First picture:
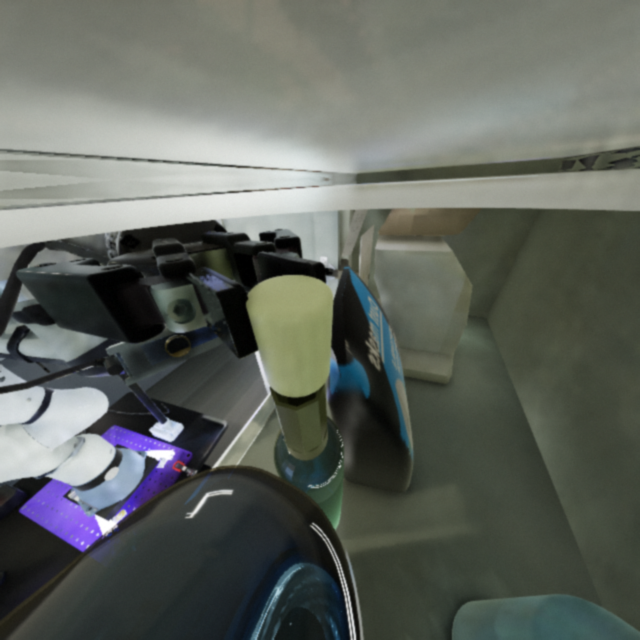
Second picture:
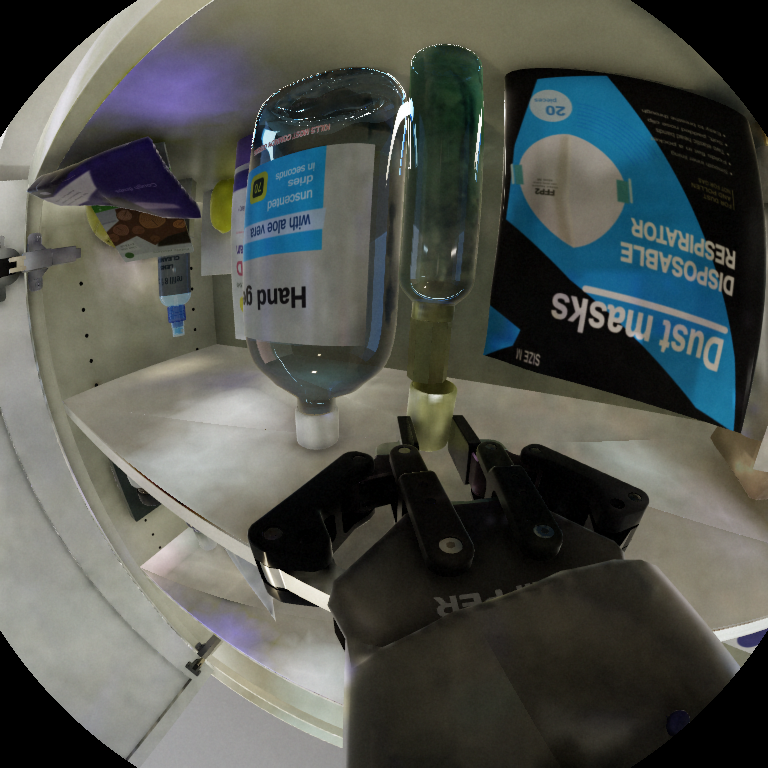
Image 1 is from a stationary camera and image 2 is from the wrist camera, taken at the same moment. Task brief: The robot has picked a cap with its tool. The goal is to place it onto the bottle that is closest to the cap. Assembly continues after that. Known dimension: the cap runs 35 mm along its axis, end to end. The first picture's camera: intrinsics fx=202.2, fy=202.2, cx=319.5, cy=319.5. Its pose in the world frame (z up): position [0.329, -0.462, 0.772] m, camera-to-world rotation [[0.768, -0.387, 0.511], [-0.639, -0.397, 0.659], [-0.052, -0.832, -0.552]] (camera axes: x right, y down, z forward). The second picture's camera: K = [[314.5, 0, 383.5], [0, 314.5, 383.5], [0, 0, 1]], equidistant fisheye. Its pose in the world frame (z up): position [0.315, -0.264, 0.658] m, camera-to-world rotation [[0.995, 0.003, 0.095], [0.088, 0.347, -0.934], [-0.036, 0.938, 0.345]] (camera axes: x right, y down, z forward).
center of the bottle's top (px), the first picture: (297,384)
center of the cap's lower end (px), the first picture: (298,369)
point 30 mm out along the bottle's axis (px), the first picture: (285,318)
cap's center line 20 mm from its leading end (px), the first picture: (294,329)
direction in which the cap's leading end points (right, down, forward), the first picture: [-0.01, 0.80, 0.60]
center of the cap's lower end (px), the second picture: (433,385)
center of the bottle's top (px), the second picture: (426,377)
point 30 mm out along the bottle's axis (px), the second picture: (422,428)
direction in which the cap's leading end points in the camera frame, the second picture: [0.03, -0.91, -0.42]
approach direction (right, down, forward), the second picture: [0.04, -0.94, -0.35]
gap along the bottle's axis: 3.0 mm
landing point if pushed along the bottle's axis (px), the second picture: (434,379)
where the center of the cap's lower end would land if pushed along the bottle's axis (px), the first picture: (299,374)
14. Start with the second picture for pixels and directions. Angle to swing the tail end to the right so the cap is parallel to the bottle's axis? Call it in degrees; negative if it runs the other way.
1
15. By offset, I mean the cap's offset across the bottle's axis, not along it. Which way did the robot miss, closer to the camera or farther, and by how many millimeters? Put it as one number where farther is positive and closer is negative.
-2.6 mm
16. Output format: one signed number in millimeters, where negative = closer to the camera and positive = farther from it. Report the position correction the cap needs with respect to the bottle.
2.6
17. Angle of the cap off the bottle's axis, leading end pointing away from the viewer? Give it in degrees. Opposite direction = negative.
-5
